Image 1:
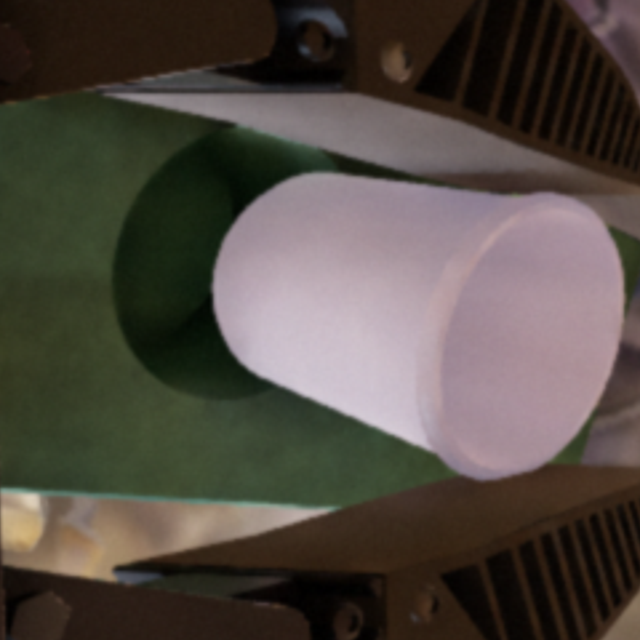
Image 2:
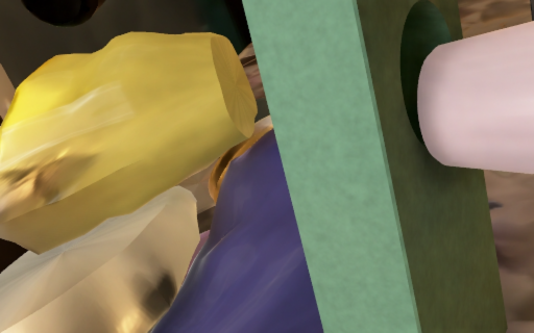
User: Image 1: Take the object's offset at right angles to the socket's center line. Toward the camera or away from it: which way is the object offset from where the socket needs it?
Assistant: Away
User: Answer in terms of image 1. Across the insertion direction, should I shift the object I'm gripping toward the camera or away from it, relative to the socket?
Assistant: I should shift it toward the camera.
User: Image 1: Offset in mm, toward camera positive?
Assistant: -8.0 mm
